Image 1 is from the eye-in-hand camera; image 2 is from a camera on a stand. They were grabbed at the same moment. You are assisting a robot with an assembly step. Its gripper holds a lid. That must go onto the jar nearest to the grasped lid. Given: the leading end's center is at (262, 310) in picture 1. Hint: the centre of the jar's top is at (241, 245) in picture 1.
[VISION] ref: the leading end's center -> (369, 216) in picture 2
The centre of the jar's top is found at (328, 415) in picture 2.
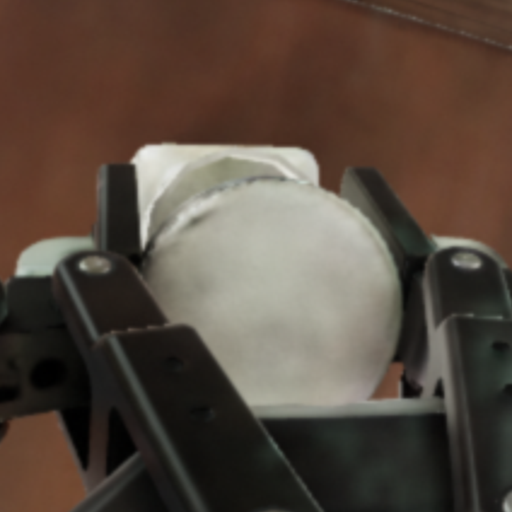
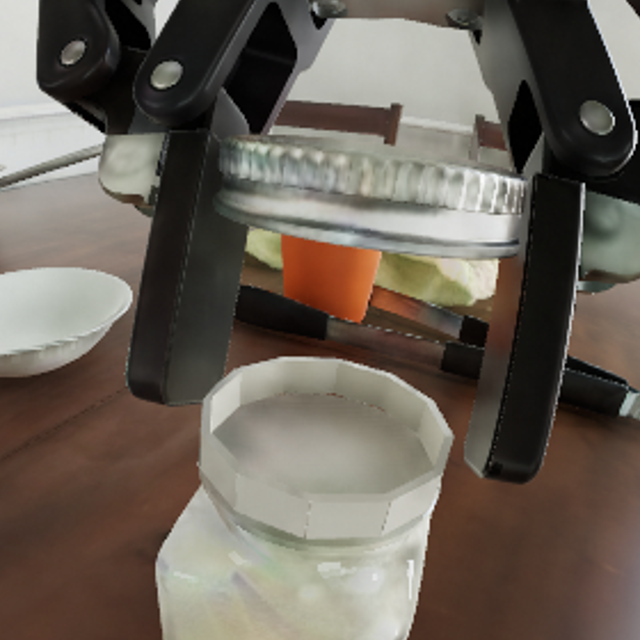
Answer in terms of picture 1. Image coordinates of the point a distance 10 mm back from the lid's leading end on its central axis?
(273, 318)
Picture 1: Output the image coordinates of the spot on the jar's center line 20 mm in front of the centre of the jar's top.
(260, 250)
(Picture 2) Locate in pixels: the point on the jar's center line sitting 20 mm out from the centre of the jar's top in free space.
(345, 287)
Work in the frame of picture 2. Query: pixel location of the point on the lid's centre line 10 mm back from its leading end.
(377, 148)
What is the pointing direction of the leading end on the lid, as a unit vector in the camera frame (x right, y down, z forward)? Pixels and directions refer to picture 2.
[-0.04, 0.86, 0.50]
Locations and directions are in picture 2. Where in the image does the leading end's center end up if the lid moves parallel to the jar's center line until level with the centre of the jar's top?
(346, 386)
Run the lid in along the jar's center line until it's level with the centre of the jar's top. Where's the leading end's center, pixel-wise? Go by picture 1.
(236, 293)
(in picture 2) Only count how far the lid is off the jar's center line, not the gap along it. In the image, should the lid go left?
Yes
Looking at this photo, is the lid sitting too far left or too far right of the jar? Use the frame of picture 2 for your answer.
It's sitting too far right.
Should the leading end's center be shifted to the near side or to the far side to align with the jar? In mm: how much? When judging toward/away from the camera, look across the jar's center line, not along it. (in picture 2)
9 mm to the near side
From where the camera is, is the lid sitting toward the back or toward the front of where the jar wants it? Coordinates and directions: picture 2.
back
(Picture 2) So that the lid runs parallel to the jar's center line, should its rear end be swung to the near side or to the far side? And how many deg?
1° to the near side
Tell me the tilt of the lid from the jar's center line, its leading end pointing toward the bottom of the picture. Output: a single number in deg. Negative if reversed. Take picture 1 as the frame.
-1
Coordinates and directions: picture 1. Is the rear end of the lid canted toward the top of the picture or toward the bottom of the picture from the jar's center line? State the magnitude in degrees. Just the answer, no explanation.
1° down
